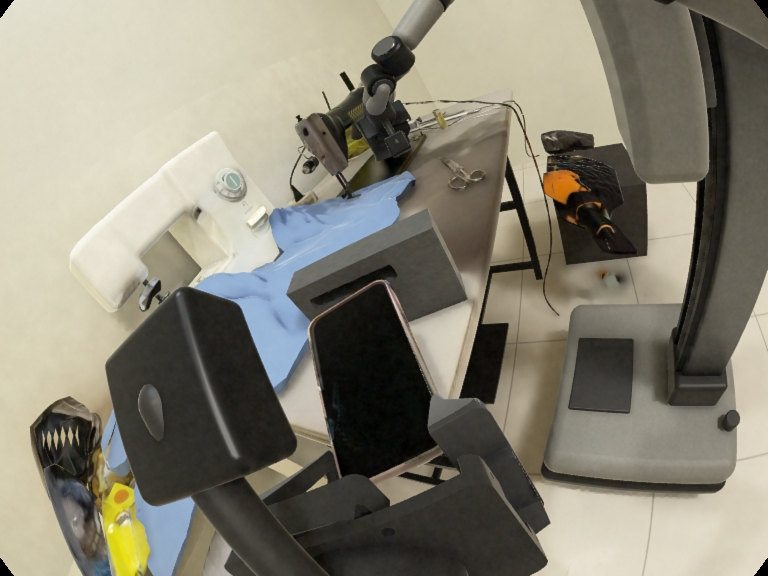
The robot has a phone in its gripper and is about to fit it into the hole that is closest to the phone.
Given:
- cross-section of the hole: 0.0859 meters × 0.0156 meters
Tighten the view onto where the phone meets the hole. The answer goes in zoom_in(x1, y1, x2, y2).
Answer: zoom_in(140, 150, 510, 520)
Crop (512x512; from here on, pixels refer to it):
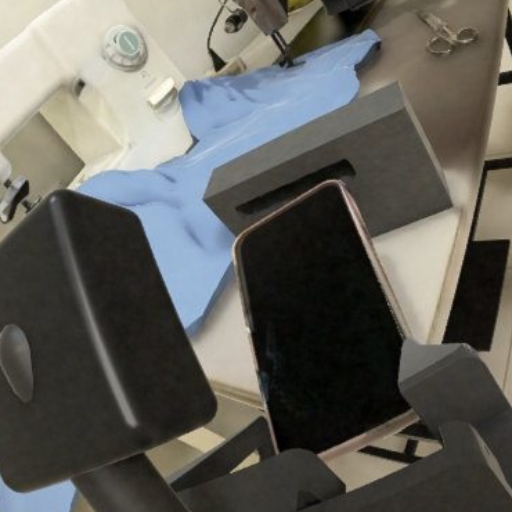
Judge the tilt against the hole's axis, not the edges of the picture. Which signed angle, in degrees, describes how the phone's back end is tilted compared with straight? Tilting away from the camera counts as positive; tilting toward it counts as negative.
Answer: -3°
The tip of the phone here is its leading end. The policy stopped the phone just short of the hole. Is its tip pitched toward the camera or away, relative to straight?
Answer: Its tip is pitched away from the camera.
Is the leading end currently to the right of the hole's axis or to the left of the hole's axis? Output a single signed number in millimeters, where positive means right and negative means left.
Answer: -3
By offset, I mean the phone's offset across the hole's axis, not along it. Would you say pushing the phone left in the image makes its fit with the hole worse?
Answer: Yes
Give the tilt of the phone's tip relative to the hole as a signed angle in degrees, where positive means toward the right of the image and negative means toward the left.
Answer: -15°
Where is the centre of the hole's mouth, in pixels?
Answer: (293, 192)
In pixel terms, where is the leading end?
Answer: (286, 210)
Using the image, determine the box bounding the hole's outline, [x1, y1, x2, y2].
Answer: [235, 158, 355, 220]
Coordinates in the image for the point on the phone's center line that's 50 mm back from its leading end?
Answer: (303, 270)
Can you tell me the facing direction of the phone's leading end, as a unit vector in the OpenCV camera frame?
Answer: [-0.26, -0.60, 0.76]
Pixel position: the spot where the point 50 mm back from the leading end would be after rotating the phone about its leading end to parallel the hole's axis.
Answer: (277, 272)
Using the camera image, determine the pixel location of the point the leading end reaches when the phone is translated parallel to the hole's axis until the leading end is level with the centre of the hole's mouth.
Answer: (288, 192)
